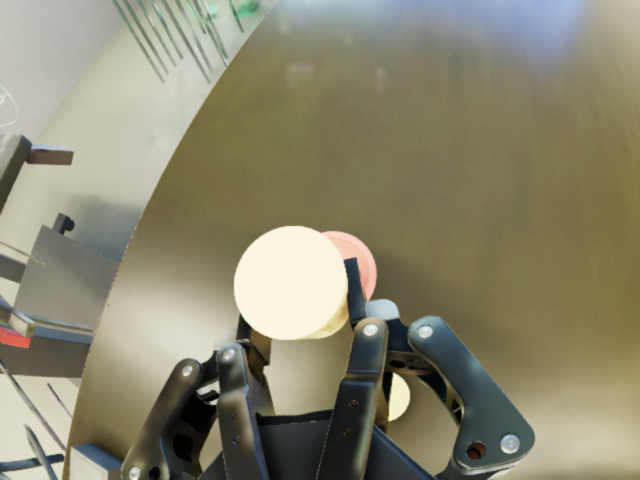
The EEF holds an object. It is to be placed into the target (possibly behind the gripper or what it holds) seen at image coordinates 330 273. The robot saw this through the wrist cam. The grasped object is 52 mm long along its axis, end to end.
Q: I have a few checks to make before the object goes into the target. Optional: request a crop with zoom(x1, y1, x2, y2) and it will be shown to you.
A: zoom(230, 210, 450, 430)
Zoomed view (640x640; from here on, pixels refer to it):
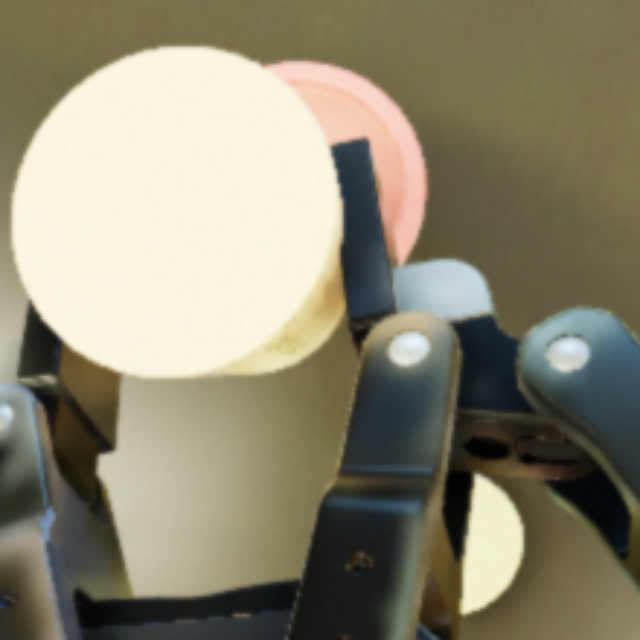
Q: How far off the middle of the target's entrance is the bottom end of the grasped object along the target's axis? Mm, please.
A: Hard to tell from nearly end-on: probably 11 to 32 mm. A look from the side would help.
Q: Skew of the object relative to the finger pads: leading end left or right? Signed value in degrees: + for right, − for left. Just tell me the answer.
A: 0
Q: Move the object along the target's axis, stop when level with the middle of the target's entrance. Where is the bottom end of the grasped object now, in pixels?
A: (264, 284)
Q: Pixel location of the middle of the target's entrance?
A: (293, 184)
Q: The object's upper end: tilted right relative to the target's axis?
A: no
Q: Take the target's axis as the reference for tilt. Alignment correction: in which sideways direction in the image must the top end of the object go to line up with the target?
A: Right
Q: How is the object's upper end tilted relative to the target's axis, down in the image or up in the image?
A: up
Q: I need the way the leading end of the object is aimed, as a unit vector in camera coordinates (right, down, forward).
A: [0.21, 0.35, 0.91]
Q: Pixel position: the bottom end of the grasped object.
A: (252, 272)
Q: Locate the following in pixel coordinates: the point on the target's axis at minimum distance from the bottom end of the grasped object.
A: (284, 163)
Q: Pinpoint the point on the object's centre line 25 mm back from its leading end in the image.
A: (217, 245)
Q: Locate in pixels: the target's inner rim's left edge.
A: (183, 187)
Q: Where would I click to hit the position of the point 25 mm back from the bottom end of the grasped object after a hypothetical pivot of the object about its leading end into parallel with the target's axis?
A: (229, 249)
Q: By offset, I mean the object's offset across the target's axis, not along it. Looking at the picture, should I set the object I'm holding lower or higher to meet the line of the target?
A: higher
